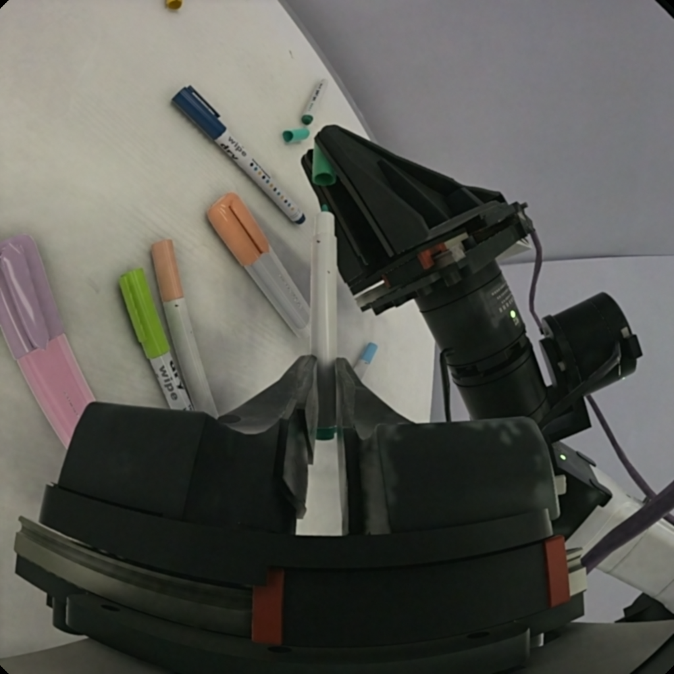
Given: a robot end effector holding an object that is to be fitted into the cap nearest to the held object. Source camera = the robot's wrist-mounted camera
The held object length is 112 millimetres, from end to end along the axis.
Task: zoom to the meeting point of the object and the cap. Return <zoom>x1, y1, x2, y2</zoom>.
<zoom>240, 130, 390, 280</zoom>
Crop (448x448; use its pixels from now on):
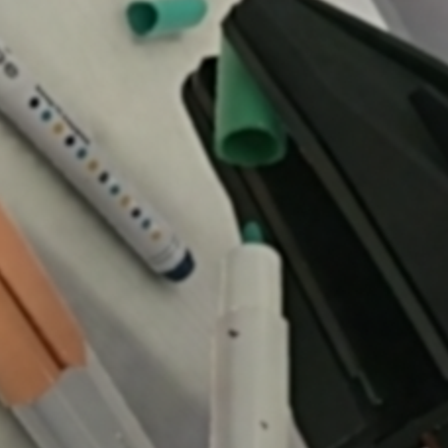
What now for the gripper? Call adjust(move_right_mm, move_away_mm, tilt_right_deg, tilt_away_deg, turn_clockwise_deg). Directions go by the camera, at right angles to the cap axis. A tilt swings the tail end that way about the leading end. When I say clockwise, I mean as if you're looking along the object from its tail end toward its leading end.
adjust(-0.4, -3.3, 0, -5, 0)
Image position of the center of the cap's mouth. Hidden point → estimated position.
[250, 146]
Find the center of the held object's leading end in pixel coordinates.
[251, 223]
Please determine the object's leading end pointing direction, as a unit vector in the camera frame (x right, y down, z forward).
[0.00, -0.99, 0.11]
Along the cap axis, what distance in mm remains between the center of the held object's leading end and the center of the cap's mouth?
14.3 mm
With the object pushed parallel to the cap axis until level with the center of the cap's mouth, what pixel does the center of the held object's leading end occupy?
[252, 158]
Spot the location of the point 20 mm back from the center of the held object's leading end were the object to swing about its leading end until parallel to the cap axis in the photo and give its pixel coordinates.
[250, 326]
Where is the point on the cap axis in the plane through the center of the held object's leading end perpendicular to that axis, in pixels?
[249, 212]
